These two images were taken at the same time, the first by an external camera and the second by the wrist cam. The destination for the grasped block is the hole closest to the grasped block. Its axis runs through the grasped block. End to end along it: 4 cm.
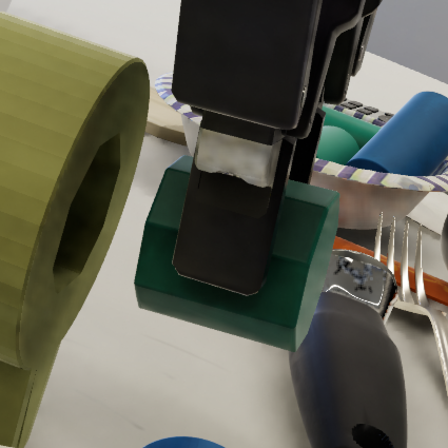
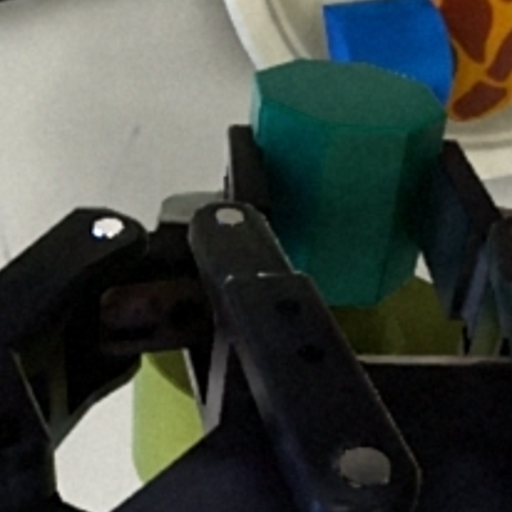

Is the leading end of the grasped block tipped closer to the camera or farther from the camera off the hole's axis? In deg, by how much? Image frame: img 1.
farther, 2°
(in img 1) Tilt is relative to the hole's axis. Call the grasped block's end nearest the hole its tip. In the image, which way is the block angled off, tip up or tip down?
Tip down
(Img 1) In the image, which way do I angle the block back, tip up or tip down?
Tip up
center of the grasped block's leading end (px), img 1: (158, 232)
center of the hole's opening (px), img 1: (87, 215)
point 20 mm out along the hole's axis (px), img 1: (162, 243)
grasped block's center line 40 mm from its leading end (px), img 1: (317, 275)
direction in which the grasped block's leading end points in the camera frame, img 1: [-0.93, -0.24, 0.26]
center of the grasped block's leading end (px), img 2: (323, 257)
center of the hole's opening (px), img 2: (312, 322)
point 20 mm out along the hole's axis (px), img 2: (323, 246)
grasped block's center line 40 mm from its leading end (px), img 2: (350, 89)
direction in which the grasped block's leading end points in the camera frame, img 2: [-0.07, 0.93, 0.35]
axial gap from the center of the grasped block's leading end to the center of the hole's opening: 18 mm
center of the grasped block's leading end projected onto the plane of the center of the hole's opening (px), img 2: (313, 327)
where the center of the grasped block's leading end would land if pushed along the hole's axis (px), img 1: (90, 207)
